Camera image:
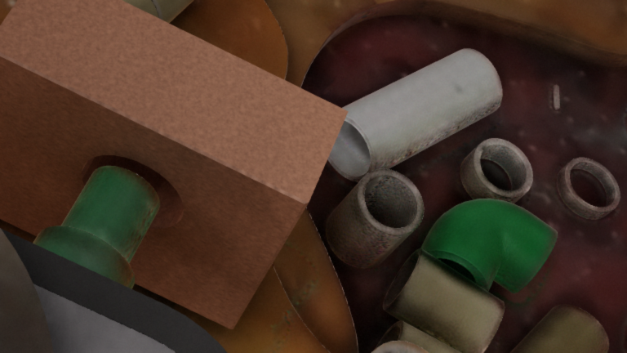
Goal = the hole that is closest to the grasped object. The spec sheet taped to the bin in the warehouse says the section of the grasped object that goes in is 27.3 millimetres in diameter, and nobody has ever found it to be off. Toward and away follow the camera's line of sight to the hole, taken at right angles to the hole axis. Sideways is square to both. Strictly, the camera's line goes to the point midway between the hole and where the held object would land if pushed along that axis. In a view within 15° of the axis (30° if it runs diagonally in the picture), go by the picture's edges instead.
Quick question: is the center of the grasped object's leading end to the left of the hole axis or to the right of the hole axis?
Left

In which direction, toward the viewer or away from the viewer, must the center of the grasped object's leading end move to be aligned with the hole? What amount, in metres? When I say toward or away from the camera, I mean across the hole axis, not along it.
Away, 0.0049 m
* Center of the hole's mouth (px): (132, 192)
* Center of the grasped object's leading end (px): (126, 189)
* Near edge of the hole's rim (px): (147, 166)
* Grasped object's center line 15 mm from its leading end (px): (102, 233)
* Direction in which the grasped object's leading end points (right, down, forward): [0.34, -0.74, 0.59]
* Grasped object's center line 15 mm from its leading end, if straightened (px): (103, 233)
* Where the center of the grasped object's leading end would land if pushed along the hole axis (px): (131, 181)
